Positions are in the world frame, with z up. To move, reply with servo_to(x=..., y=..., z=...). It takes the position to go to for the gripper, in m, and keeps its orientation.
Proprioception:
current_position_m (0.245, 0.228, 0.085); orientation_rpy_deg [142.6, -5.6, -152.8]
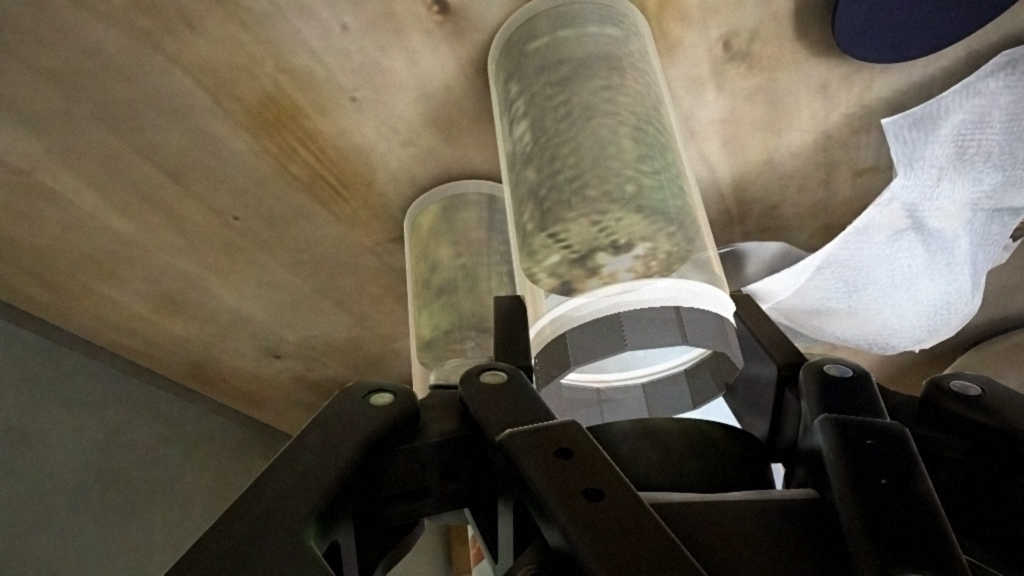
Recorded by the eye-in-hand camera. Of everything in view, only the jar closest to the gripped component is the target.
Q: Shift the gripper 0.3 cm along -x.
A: servo_to(x=0.242, y=0.228, z=0.085)
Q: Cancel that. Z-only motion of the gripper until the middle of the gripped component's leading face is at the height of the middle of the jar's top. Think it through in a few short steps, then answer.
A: Now at (0.245, 0.228, 0.085)
Move by (0.000, 0.000, -0.017)
x: 0.245 + 0.000 = 0.245
y: 0.228 + 0.000 = 0.228
z: 0.085 - 0.017 = 0.068
Answer: servo_to(x=0.245, y=0.228, z=0.068)
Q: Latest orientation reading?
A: [142.6, -5.6, -152.8]
